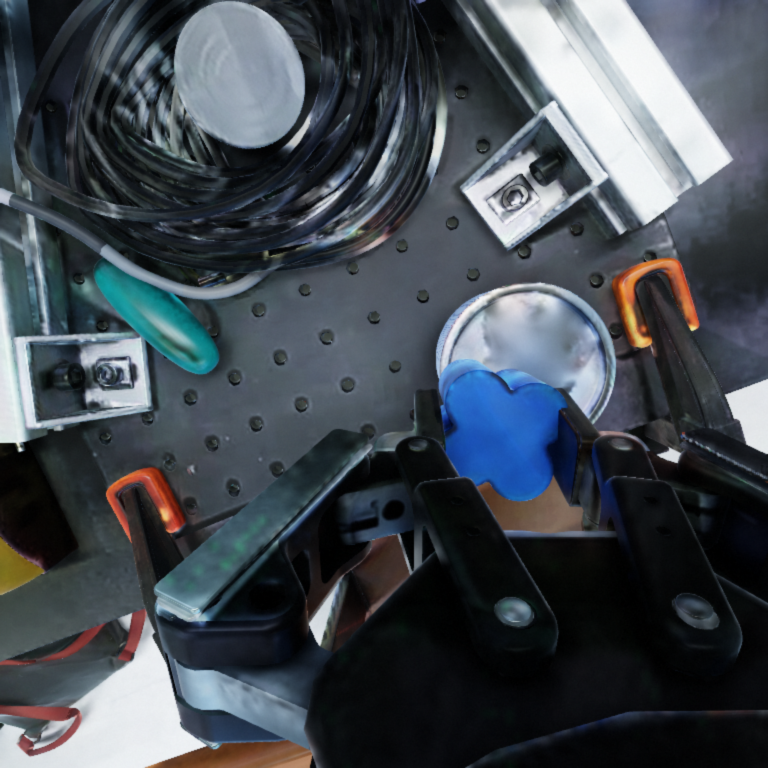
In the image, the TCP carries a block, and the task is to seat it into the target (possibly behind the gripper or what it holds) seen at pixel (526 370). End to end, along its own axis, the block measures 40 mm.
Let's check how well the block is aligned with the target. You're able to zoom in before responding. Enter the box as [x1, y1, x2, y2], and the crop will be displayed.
[180, 210, 620, 650]
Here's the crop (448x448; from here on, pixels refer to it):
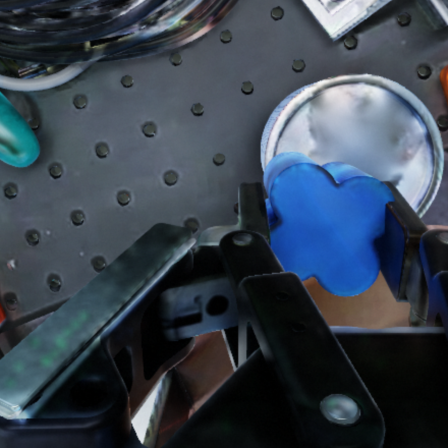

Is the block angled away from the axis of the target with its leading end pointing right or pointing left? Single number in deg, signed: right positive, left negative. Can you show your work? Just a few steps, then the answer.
Leading end at x=307, y=205
30 mm back along its center line: x=320, y=223
If it were straight, that would be at x=320, y=224
The difference has a component of 0.4 px right
At about 3.24 px/mm, that's 0.4 / 3.24 = 0.1 mm
Its tail end leans asin(0.1 / 30) = 0° that way
Answer: 0

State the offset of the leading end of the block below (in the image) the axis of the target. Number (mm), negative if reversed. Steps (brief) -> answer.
Leading end at x=307, y=205, target at x=352, y=163
Gap along the axis ≈ 1.8 mm
Pushed straight in, it lands at x=306, y=204
Its miss has a component of 41.3 px down in the image
Scale that way ≈ 2.68 px/mm
Offset = 41.3 / 2.68 = 15.4 mm
Answer: +15.4

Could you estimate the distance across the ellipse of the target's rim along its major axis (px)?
161

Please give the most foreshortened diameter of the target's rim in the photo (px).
153

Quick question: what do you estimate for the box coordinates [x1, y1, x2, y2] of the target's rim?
[273, 83, 433, 239]

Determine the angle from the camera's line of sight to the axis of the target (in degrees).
14

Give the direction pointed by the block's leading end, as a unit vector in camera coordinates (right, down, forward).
[0.05, -0.14, 0.99]

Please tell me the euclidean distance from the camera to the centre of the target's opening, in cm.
19.8 cm

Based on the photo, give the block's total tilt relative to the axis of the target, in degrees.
0
